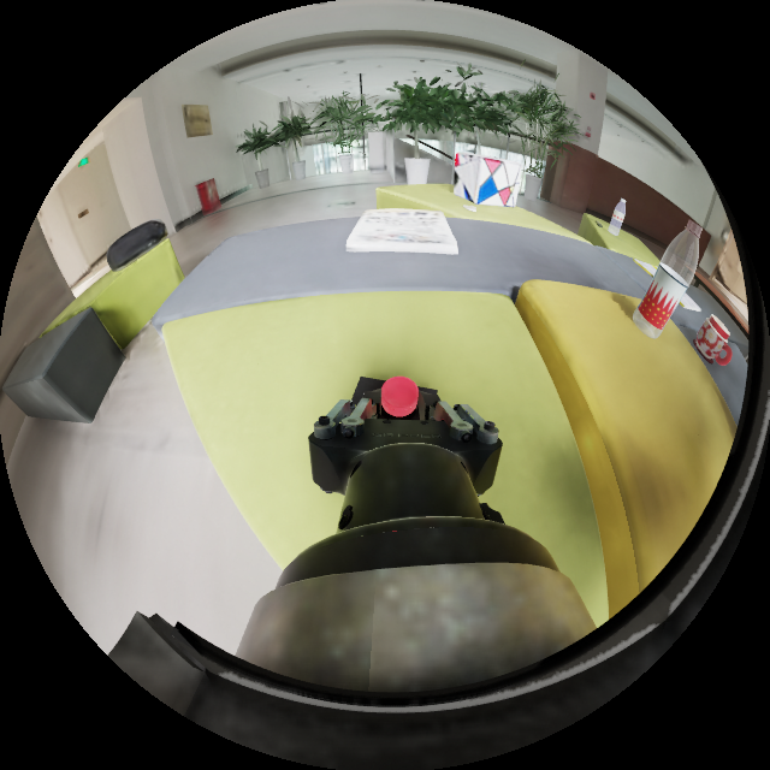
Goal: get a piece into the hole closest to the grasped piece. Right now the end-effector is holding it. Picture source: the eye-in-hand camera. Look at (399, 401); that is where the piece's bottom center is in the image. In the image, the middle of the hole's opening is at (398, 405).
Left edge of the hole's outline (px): (378, 404)
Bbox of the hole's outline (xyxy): [378, 389, 418, 422]
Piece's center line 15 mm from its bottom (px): (399, 393)
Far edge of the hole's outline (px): (398, 389)
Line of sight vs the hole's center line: 34°
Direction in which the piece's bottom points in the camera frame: [0.02, 0.55, 0.84]
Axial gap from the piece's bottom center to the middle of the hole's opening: 1 mm
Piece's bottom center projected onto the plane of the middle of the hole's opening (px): (399, 402)
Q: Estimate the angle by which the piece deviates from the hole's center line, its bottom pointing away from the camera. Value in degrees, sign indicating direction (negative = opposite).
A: 5
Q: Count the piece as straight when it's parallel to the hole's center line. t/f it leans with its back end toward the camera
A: true
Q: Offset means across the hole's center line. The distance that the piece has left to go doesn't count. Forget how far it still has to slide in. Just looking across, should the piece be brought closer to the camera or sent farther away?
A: closer
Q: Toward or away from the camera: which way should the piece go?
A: Toward the camera
